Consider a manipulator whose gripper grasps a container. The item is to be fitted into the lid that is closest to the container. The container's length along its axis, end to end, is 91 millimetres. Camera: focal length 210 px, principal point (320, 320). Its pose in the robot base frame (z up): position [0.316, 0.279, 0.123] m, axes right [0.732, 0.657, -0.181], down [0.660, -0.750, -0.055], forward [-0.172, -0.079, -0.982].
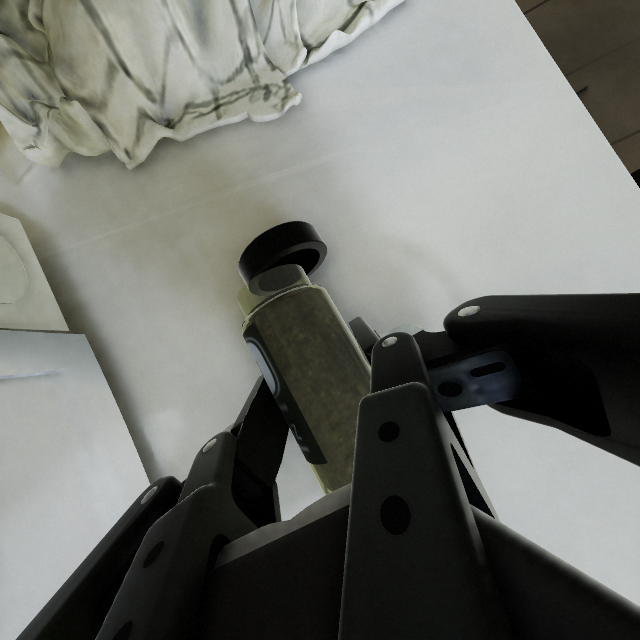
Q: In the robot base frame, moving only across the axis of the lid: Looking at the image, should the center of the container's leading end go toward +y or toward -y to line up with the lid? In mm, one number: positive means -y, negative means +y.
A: -10

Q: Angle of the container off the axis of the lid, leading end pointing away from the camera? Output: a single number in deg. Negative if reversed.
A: -1

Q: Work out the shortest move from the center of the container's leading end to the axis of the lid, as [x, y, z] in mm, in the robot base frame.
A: [3.1, 10.1, -6.2]

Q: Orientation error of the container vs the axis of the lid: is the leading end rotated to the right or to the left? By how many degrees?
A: Right, 1°

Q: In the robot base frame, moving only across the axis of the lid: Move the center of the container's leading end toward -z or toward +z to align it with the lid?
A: -z

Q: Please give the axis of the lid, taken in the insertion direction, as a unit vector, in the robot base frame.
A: [-0.96, 0.29, 0.01]

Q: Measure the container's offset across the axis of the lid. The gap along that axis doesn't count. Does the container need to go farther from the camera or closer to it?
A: Farther from the camera, by 4 mm.

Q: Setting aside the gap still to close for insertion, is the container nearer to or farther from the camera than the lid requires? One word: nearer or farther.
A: nearer
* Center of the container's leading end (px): (271, 286)
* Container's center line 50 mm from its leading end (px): (322, 378)
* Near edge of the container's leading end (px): (261, 273)
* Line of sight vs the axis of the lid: 67°
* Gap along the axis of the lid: 3 mm
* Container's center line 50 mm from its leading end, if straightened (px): (324, 377)
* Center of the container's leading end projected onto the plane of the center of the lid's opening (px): (268, 280)
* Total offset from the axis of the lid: 12 mm
